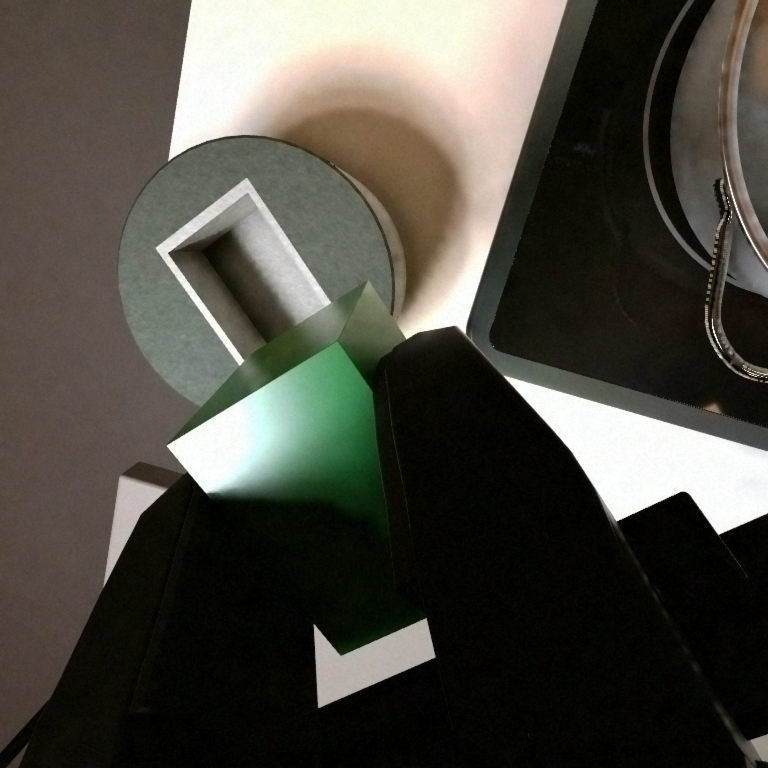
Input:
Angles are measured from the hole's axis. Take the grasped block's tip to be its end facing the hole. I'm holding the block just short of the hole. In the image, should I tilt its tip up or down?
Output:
Down
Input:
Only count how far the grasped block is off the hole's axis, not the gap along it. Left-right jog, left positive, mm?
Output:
36.4 mm
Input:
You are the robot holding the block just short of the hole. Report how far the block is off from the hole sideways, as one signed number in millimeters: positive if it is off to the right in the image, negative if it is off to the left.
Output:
+36.4 mm
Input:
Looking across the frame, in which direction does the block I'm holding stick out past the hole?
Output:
To the right.
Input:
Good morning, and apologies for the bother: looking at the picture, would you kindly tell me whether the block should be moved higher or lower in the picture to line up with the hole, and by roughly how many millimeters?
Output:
Higher, by 16.8 mm
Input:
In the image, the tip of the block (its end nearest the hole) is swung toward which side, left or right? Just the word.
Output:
left
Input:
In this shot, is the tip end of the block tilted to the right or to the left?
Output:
It's tilted to the left.
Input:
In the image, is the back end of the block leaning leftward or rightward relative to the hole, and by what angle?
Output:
Rightward, 2°
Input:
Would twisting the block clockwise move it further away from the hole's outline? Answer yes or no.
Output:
Yes
